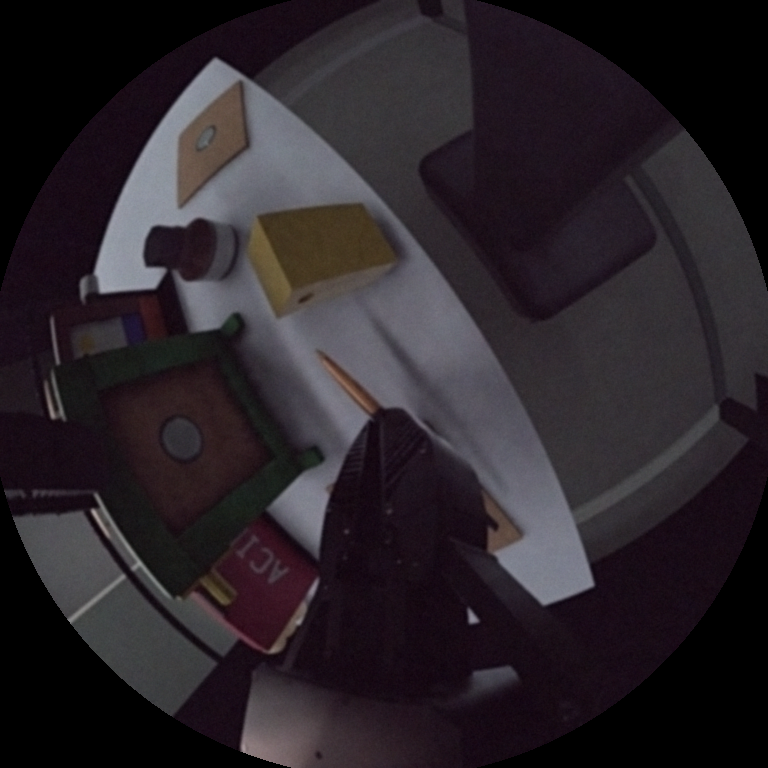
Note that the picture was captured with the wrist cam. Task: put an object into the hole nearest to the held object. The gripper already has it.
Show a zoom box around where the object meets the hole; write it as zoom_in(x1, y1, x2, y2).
zoom_in(260, 270, 400, 410)
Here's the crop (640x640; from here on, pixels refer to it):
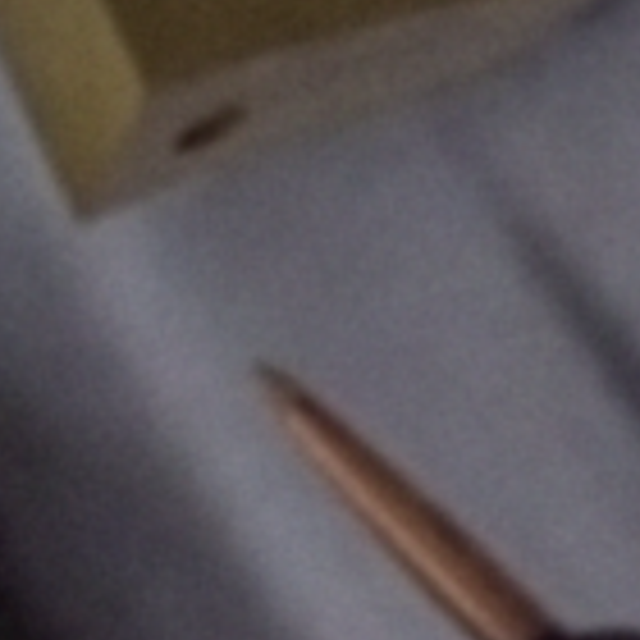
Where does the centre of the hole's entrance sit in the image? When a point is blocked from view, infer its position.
[210, 129]
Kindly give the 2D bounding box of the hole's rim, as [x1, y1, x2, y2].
[171, 106, 248, 152]
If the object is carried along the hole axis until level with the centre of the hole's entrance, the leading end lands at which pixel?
[158, 179]
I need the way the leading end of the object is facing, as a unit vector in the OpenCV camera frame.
[-0.69, -0.71, -0.13]
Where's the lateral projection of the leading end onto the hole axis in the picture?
[310, 321]
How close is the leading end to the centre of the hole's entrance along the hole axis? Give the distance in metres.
0.0225 m
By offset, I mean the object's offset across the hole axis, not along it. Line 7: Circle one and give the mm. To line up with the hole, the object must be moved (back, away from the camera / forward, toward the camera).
Forward, toward the camera, 7.3 mm
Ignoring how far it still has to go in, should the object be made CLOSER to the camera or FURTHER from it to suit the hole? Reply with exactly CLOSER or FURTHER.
CLOSER
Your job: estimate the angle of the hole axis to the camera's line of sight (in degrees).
72
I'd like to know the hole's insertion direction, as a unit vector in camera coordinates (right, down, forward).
[-0.47, -0.88, -0.10]
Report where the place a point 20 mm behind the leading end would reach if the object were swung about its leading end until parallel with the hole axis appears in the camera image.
[343, 532]
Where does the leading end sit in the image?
[253, 363]
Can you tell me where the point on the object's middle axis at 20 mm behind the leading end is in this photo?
[386, 500]
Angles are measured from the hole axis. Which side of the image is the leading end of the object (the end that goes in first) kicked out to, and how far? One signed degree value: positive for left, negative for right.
16°
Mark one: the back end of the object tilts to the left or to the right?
right
